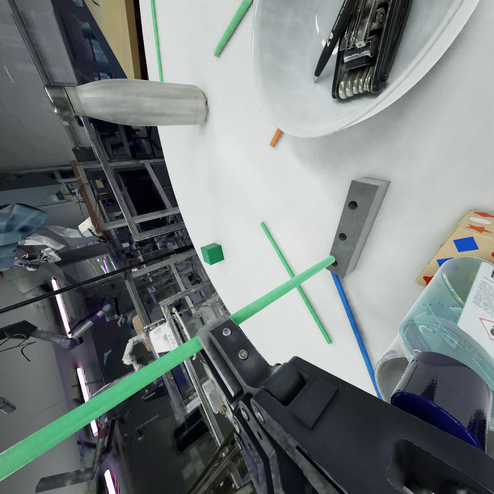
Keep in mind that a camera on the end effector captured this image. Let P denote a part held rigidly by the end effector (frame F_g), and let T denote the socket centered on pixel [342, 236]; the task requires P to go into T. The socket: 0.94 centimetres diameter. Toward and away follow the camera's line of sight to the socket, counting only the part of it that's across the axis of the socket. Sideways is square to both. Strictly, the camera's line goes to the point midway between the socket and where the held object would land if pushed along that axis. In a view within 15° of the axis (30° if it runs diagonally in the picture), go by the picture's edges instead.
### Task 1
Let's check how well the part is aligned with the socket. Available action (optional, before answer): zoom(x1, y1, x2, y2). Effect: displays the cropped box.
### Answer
zoom(290, 180, 390, 280)
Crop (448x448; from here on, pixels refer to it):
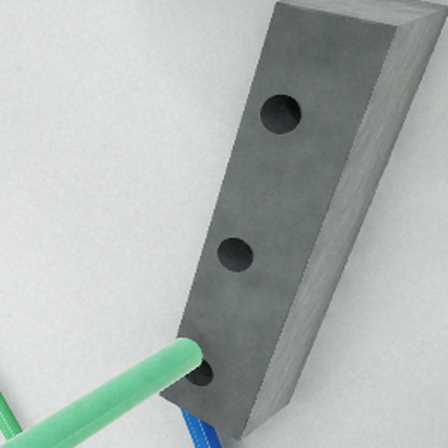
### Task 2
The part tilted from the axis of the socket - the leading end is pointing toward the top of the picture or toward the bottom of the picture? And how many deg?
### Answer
1° down
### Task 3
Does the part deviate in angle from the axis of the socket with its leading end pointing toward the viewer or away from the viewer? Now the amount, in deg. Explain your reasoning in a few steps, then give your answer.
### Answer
Leading end at x=185, y=353
50 mm back along its center line: x=64, y=429
If it were straight, that would be at x=51, y=439
The difference has a component of 14.7 px toward the viewer
At about 3.23 px/mm, that's 14.7 / 3.23 = 4.6 mm
Its back end leans asin(4.6 / 50) = 5° that way, so its leading end points away from the viewer
Answer: 5° away
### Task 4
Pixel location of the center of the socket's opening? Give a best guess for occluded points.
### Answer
x=234, y=254
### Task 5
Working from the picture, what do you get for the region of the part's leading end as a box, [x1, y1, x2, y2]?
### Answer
[169, 337, 202, 369]
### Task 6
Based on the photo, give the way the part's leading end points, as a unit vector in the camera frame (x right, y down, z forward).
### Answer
[0.76, -0.28, 0.58]
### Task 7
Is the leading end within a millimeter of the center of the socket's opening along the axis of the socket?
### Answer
no
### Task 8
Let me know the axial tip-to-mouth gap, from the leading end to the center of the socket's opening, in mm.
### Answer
33.9
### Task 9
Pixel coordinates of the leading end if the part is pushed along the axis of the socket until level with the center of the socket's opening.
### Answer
x=258, y=307
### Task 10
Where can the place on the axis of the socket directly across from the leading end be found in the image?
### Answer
x=159, y=296
